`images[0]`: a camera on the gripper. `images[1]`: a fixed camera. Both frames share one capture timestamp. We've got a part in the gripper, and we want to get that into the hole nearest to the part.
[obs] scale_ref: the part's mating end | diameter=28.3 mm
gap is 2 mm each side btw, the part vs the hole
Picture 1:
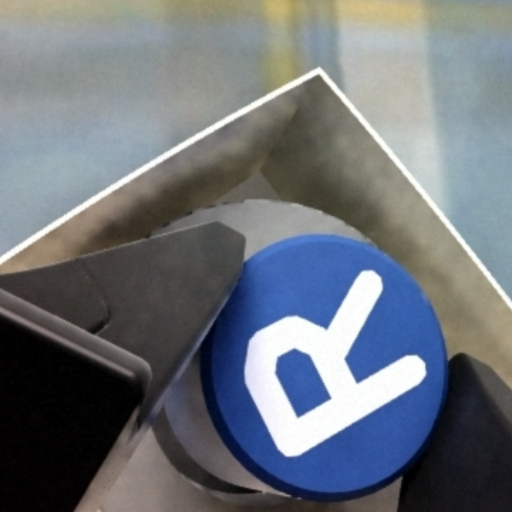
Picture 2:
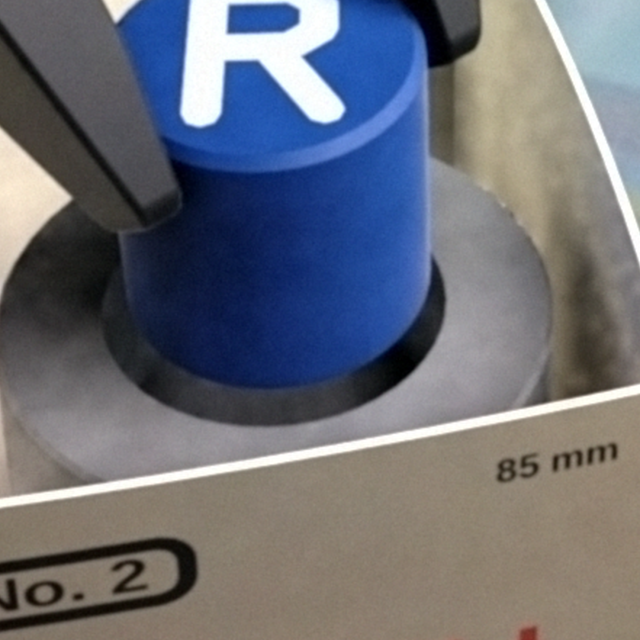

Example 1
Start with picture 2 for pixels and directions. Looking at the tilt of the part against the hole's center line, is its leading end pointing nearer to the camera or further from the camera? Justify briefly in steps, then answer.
If it were straight, the part would be seen about 48° from end-on
It's seen about 43° from end-on
Its back end leans 48 - 43 = 5° nearer to the camera, so its leading end points further from the camera
Answer: further
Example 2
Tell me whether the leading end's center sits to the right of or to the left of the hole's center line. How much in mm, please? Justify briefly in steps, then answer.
Leading end at [279, 279], hole at [274, 301]
Gap along the axis ≈ 2.7 mm
Pushed straight in, it lands at [280, 301]
Its miss has a component of 5.3 px to the right
Scale that way ≈ 10.65 px/mm
Offset = 5.3 / 10.65 = 0.5 mm
Answer: right, 0.5 mm
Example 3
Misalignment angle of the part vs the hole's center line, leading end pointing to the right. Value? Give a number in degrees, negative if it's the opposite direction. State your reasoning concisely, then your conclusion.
Leading end at [279, 279]
20 mm back along its center line: [267, 122]
If it were straight, that would be at [271, 109]
The difference has a component of 3.9 px to the left
At about 11.27 px/mm, that's 3.9 / 11.27 = 0.3 mm
Its back end leans asin(0.3 / 20) = 1° that way, so its leading end points to the right
Answer: +1
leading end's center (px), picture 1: [264, 379]
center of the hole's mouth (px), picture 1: [263, 383]
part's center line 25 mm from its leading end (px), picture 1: [319, 366]
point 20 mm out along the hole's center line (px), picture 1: [290, 378]
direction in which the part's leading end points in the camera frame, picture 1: [-0.33, 0.26, 0.91]
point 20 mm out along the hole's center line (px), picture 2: [266, 133]
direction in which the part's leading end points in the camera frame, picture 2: [0.01, 0.82, 0.57]
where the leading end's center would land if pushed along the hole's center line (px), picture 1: [261, 379]
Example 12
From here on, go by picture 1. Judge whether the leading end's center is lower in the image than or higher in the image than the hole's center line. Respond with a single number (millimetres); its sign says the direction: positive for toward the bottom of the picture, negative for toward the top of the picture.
-0.4
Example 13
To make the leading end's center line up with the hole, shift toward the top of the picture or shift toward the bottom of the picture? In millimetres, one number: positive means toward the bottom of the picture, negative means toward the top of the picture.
+0.4
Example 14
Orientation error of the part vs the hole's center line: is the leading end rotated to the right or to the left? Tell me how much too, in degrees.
left, 5°
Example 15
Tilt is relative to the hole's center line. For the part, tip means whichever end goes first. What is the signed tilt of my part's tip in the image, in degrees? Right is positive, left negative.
-5°
